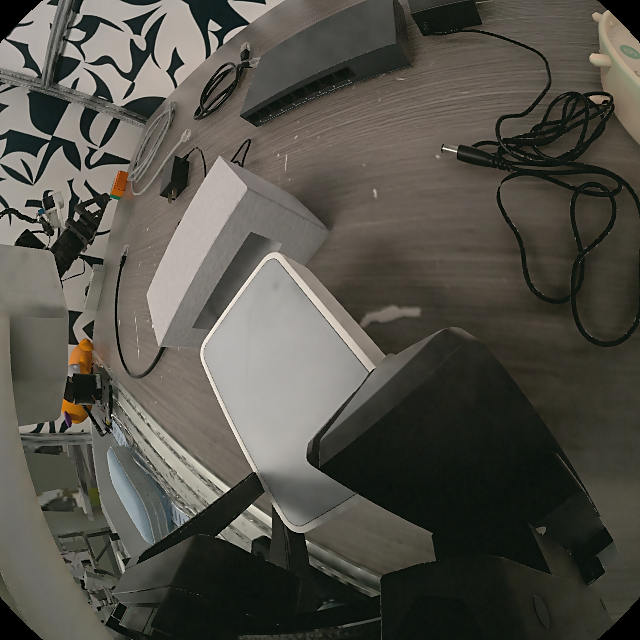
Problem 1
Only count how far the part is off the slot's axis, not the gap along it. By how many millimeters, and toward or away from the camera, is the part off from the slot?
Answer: 9.3 mm toward the camera.
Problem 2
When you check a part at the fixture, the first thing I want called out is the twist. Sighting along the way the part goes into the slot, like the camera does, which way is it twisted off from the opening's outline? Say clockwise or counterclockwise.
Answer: clockwise
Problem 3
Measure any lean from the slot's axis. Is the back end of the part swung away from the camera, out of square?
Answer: No
